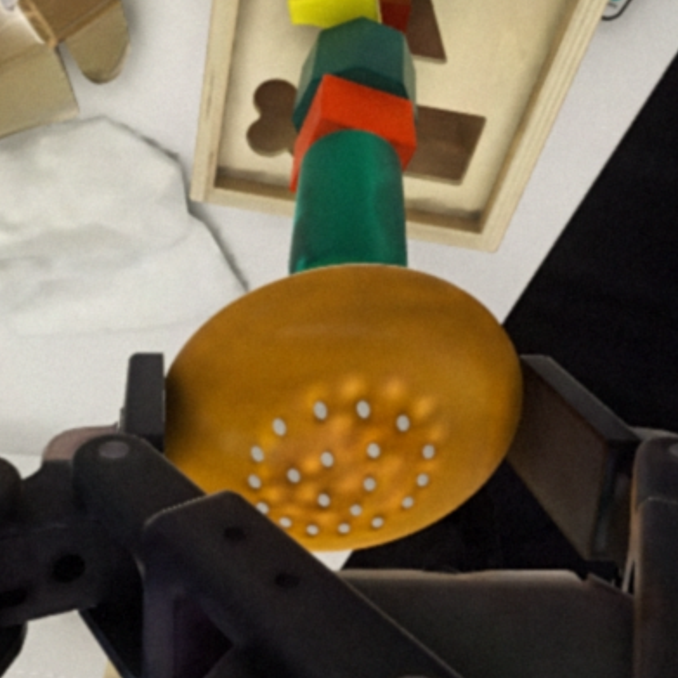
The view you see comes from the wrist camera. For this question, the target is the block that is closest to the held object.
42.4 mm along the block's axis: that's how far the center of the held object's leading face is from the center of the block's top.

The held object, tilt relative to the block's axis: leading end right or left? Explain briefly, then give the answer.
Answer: Leading end at (332, 404)
10 mm back along its center line: (344, 442)
If it were straight, that would be at (330, 444)
The difference has a component of 13.2 px right
At about 5.32 px/mm, that's 13.2 / 5.32 = 2.5 mm
Its back end leans asin(2.5 / 10) = 14° that way, so its leading end points left
Final answer: left
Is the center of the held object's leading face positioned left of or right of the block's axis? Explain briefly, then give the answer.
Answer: Leading end at (332, 404), block at (346, 304)
Gap along the axis ≈ 42.4 mm
Pushed straight on, it lands at (338, 270)
Its miss has a component of 9.6 px left
Scale that way ≈ 4.16 px/mm
Offset = 9.6 / 4.16 = 2.3 mm
Final answer: left
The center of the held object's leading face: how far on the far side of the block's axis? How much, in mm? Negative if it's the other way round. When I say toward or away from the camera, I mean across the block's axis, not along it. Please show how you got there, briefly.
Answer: Leading end at (332, 404), block at (346, 304)
Gap along the axis ≈ 42.4 mm
Pushed straight on, it lands at (338, 270)
Its miss has a component of 33.4 px closer to the camera
Scale that way ≈ 3.09 px/mm
Offset = 33.4 / 3.09 = 10.8 mm
Final answer: -10.8
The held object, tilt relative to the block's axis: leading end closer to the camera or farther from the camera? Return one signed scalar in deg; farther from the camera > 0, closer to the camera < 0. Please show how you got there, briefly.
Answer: Leading end at (332, 404)
10 mm back along its center line: (344, 442)
If it were straight, that would be at (330, 444)
The difference has a component of 1.7 px closer to the camera
At about 3.32 px/mm, that's 1.7 / 3.32 = 0.5 mm
Its back end leans asin(0.5 / 10) = 3° that way, so its leading end points farther from the camera
Final answer: 3
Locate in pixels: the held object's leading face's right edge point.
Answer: (508, 384)
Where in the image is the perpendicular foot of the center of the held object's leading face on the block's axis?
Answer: (342, 439)
